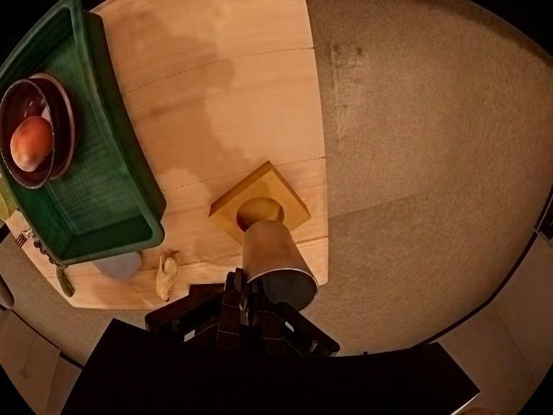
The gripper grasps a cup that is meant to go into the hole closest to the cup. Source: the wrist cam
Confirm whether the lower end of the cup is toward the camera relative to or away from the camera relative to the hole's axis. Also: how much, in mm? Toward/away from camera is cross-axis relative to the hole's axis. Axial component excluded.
Away, 8 mm
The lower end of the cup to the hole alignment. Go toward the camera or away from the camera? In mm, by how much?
Toward, 8 mm
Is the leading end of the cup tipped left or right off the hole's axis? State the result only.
Left
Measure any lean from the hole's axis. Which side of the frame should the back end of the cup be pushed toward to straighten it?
Left
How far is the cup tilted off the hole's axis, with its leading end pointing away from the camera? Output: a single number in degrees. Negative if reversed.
6
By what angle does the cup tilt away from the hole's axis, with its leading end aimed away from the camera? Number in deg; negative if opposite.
6
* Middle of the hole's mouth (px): [260, 217]
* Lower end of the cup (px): [266, 239]
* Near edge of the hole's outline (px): [257, 196]
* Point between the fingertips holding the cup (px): [243, 281]
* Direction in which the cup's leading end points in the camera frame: [-0.16, -0.45, 0.88]
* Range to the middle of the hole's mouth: 29.9 cm
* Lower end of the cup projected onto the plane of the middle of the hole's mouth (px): [264, 222]
